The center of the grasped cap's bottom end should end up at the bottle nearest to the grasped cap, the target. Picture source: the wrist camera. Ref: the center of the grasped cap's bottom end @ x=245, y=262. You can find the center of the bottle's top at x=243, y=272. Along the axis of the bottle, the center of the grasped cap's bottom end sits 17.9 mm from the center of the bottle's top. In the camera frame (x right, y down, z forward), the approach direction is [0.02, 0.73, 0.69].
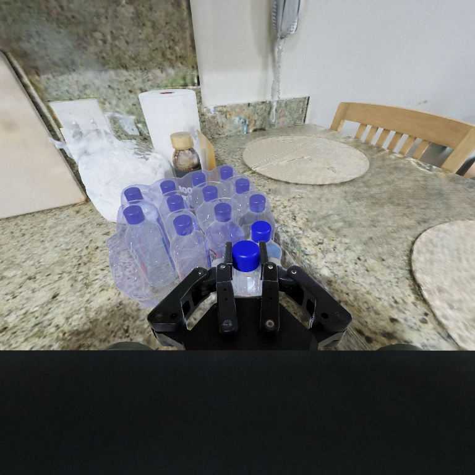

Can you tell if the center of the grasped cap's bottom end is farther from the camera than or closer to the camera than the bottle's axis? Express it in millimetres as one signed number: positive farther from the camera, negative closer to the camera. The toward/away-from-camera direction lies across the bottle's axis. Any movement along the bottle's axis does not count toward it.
+0.1

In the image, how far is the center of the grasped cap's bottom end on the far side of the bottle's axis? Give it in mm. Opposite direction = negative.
+0.1

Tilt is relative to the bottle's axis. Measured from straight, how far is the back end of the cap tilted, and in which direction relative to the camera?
9°, away from the camera

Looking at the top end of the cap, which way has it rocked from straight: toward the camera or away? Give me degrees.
Away from the camera, 9°

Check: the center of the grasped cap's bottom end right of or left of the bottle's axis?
right

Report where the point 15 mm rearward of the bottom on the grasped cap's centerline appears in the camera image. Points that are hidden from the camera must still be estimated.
x=245, y=251

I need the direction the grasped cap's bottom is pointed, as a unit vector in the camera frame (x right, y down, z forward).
[0.01, 0.82, 0.57]

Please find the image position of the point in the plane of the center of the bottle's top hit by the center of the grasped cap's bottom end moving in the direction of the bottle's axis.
x=245, y=272
